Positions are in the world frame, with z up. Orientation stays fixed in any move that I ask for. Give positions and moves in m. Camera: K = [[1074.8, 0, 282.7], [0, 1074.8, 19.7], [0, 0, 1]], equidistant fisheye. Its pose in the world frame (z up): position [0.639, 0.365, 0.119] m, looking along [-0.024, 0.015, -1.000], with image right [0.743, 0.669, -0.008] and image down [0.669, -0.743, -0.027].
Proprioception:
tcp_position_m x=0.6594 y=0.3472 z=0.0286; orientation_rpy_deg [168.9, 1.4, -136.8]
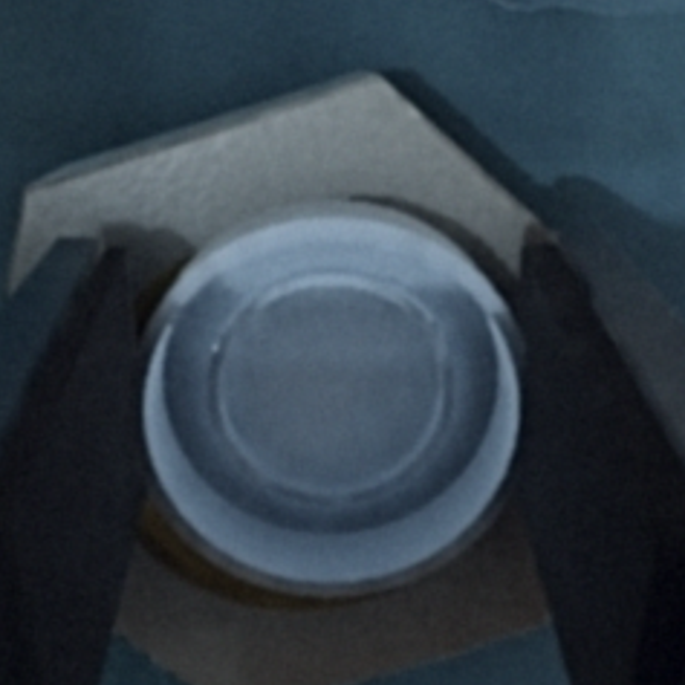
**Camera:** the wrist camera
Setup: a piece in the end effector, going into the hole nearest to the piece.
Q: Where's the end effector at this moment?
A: x=0.6594 y=0.3472 z=0.0286

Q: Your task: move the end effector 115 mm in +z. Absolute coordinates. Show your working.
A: Now at x=0.6594 y=0.3472 z=0.0286
Move by x=0.0000 y=0.0000 z=0.1150
x: 0.6594 + 0.0000 = 0.6594
y: 0.3472 + 0.0000 = 0.3472
z: 0.0286 + 0.1150 = 0.1436
=> x=0.6594 y=0.3472 z=0.1436
